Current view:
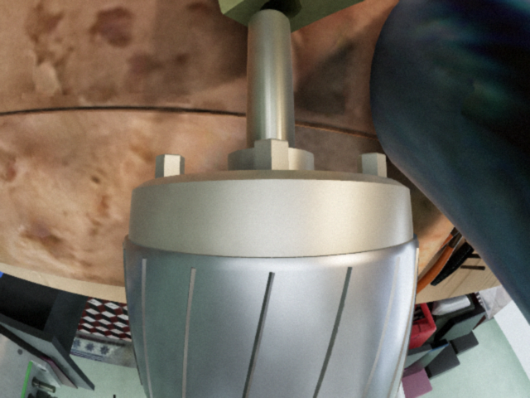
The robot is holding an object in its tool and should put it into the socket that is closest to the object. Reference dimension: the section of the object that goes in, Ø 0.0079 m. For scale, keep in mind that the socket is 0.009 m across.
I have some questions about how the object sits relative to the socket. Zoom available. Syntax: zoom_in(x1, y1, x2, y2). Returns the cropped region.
zoom_in(200, 0, 380, 180)
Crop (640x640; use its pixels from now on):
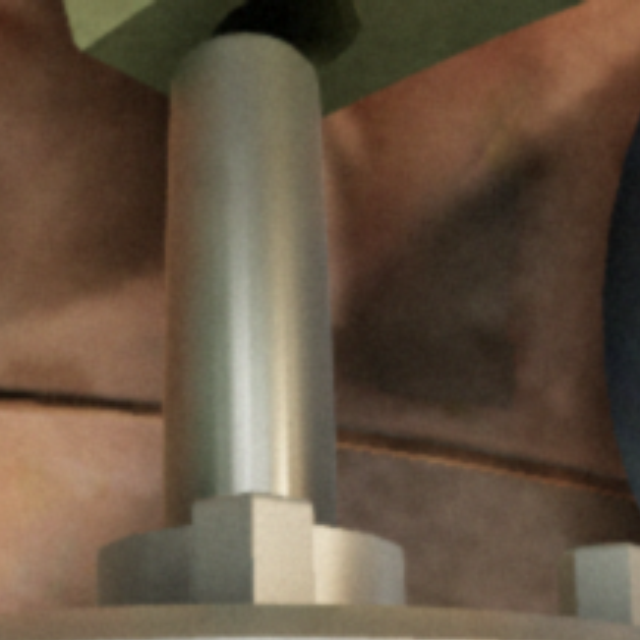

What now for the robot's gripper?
Tilt the object's back end 13° to the right and 8° further from the camera, pivoting on its leading end. Shift the object 3 mm to the right and 1 mm further from the camera. Then push it straight in.

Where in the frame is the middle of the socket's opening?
(285, 36)

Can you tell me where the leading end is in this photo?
(244, 72)

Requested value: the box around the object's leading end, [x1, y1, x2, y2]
[171, 24, 317, 114]

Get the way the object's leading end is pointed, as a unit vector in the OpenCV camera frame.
[0.00, -1.00, 0.04]

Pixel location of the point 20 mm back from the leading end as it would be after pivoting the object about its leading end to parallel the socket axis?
(351, 392)

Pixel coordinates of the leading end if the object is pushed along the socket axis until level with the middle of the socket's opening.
(232, 39)
